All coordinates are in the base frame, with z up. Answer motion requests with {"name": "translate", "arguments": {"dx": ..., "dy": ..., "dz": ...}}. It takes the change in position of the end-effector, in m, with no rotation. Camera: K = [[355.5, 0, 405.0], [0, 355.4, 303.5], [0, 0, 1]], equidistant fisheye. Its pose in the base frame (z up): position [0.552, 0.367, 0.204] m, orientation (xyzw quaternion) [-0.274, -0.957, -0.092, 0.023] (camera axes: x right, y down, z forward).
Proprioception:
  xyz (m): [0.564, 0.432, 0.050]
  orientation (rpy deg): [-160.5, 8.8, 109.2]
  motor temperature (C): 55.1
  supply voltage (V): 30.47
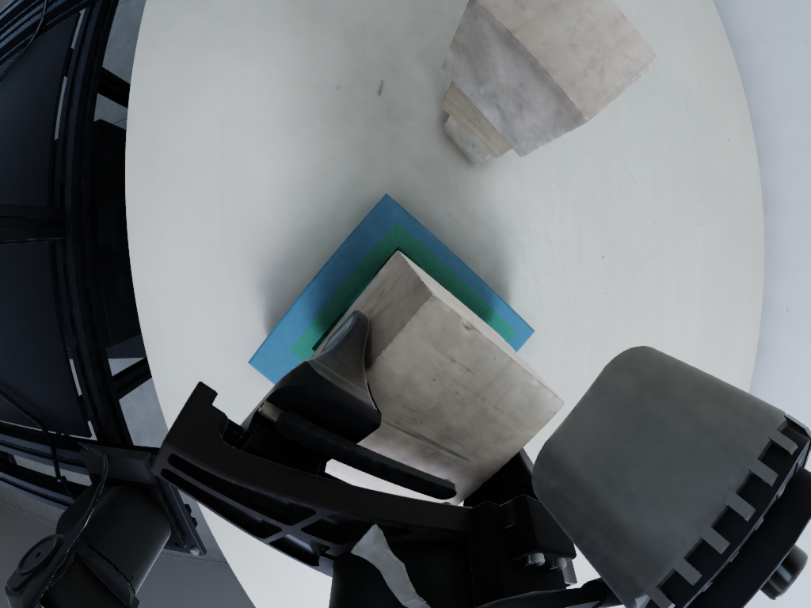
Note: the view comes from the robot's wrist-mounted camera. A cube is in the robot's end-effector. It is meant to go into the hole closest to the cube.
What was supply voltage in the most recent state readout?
30.47 V
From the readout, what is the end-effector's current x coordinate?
0.564
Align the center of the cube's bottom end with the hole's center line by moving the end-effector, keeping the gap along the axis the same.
{"name": "translate", "arguments": {"dx": 0.000, "dy": 0.001, "dz": 0.000}}
